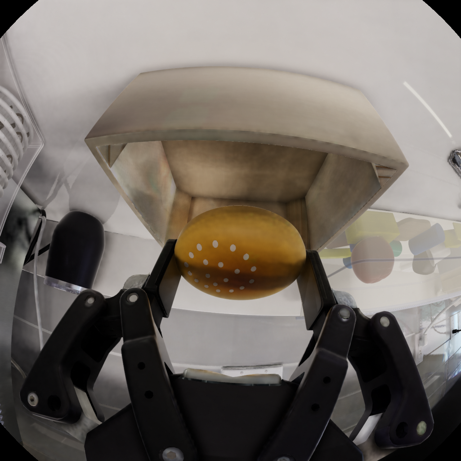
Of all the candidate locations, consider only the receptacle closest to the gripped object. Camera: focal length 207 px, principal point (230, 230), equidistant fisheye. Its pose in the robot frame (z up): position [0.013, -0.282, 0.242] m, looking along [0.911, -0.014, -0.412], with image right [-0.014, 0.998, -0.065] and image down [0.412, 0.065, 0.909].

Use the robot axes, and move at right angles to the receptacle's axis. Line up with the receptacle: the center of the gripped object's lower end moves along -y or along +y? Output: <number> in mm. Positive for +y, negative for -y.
0.6

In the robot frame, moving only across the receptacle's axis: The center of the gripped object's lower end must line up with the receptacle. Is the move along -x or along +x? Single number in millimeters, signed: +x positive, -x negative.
1.5

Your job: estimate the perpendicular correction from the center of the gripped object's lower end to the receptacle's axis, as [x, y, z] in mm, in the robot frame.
[1.5, 0.6, 0.0]

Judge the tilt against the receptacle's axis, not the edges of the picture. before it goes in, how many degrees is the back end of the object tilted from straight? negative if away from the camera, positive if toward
+22°

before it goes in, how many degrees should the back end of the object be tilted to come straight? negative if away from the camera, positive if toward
-22°

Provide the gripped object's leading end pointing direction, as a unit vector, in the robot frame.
[0.37, 0.01, -0.93]

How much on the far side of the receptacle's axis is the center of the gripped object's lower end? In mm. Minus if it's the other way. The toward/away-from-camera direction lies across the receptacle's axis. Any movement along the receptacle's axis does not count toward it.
-1.6

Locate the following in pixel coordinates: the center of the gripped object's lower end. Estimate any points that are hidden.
(240, 254)

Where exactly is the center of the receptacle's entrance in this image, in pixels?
(242, 224)

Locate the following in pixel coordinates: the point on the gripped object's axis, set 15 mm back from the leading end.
(238, 277)

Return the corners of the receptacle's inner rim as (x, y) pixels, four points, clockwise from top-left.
(94, 146), (398, 169), (305, 259), (168, 250)

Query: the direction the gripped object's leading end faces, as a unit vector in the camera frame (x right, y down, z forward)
[0.07, -0.69, 0.72]

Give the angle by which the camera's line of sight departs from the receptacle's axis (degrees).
64 degrees

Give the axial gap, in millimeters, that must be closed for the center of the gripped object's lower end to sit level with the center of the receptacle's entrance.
18.8 mm

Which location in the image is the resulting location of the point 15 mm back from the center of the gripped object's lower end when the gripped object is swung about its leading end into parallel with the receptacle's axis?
(238, 281)

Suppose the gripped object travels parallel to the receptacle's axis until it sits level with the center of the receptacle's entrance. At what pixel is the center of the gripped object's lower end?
(241, 223)
